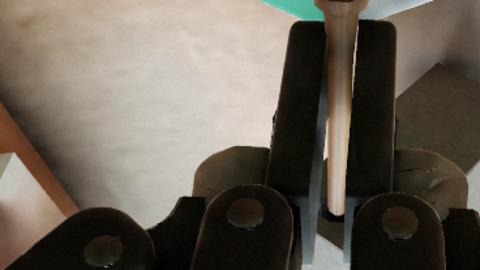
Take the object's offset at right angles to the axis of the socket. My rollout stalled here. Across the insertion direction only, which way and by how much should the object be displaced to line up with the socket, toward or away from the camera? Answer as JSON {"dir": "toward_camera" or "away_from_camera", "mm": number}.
{"dir": "away_from_camera", "mm": 3.4}

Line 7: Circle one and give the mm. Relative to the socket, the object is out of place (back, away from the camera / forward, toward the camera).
Forward, toward the camera, 3.4 mm

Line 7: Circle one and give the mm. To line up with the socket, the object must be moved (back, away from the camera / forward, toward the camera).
Back, away from the camera, 3.4 mm

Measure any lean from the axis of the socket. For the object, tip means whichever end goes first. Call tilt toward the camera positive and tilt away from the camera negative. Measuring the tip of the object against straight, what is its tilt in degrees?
-7°
